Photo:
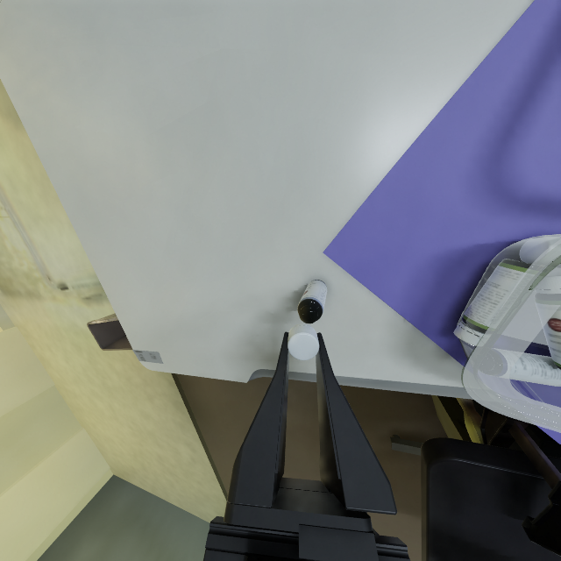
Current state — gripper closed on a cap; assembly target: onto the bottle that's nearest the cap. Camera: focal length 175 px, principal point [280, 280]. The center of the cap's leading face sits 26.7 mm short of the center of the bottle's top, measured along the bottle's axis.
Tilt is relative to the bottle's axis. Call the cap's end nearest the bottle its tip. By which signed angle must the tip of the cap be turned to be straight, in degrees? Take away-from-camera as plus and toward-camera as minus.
-8.7°
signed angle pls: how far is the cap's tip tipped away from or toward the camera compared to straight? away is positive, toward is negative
+8.7°
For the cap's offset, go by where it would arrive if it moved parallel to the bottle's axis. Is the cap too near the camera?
No
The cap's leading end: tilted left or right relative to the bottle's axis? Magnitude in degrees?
11.7° left
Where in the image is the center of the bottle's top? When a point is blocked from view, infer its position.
[308, 315]
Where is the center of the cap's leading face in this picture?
[302, 336]
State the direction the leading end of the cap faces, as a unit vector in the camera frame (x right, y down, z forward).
[0.08, -0.23, 0.97]
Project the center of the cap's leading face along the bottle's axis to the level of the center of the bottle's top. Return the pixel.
[308, 318]
